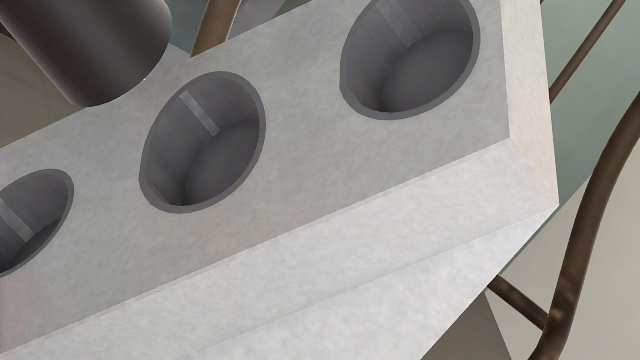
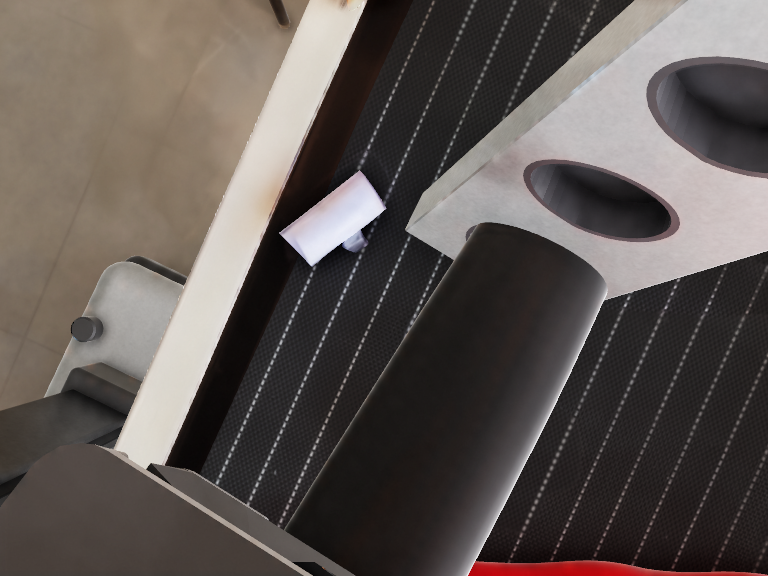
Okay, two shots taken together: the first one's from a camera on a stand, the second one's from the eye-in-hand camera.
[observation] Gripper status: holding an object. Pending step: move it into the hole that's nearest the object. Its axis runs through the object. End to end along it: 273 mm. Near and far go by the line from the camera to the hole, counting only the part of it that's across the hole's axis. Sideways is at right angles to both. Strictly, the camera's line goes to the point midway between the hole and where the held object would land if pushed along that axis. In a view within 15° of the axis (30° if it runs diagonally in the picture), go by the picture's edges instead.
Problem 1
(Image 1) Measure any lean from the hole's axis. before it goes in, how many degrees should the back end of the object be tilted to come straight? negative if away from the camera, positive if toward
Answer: +7°

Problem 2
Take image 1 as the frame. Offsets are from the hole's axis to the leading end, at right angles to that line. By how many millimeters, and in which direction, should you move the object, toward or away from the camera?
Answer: 10 mm toward the camera

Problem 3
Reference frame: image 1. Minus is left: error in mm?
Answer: -1 mm

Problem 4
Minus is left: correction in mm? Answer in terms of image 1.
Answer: 1 mm

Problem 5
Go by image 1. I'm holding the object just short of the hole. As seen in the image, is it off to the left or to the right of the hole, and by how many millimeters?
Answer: To the left, 1 mm
